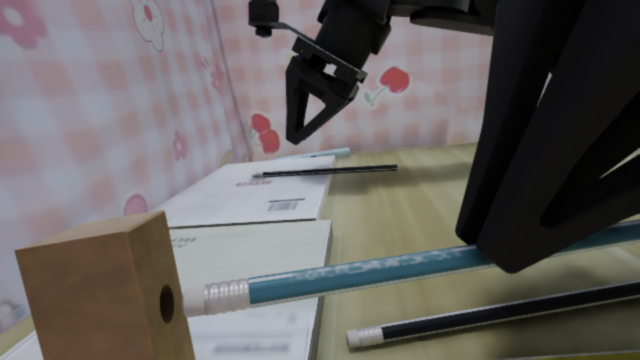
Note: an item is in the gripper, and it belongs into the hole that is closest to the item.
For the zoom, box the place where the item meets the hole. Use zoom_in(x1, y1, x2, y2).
zoom_in(120, 170, 310, 360)
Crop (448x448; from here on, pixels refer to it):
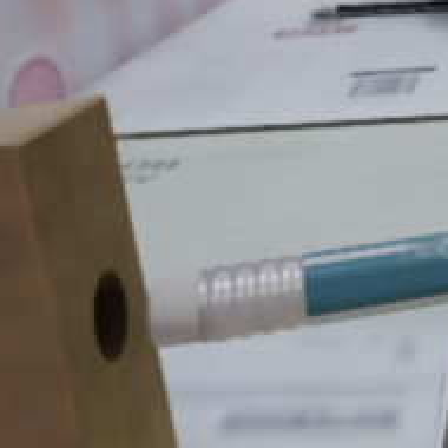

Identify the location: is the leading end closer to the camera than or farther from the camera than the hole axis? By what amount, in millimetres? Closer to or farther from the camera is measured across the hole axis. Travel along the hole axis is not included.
closer, 2.0 mm

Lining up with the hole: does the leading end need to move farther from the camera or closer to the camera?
farther

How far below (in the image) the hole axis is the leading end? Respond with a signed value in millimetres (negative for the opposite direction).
+0.7

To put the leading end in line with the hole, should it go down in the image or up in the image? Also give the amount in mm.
up, 0.7 mm

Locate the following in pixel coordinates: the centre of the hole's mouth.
(111, 315)

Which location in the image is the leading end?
(151, 314)

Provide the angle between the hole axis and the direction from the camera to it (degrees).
70°

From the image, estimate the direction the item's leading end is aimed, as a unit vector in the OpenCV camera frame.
[-0.98, 0.09, -0.20]

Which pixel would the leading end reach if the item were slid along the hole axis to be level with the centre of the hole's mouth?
(104, 324)

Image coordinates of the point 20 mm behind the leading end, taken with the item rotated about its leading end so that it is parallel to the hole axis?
(350, 273)
